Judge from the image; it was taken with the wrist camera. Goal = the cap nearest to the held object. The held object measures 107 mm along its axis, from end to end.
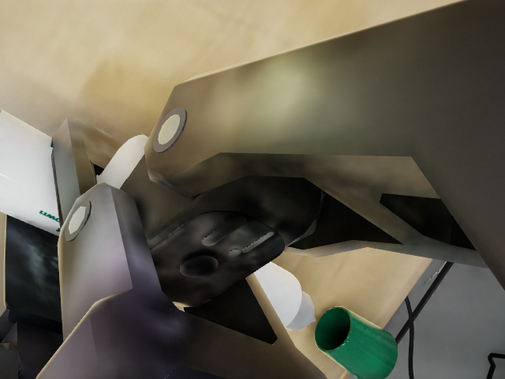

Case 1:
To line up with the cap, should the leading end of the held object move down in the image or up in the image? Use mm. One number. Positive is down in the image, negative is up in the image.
-1
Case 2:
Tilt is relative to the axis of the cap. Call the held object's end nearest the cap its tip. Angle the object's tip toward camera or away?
toward
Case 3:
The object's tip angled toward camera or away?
away
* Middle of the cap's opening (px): [332, 328]
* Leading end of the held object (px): [314, 319]
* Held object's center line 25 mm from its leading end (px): [256, 290]
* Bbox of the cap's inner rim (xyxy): [315, 308, 350, 350]
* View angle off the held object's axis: 44 degrees
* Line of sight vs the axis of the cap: 47 degrees
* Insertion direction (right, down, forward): [0.71, 0.55, 0.44]
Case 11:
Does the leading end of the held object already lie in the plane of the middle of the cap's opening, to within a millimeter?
No
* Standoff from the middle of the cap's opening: 7 mm
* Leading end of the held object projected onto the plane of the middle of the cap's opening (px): [330, 329]
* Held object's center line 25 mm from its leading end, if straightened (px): [256, 282]
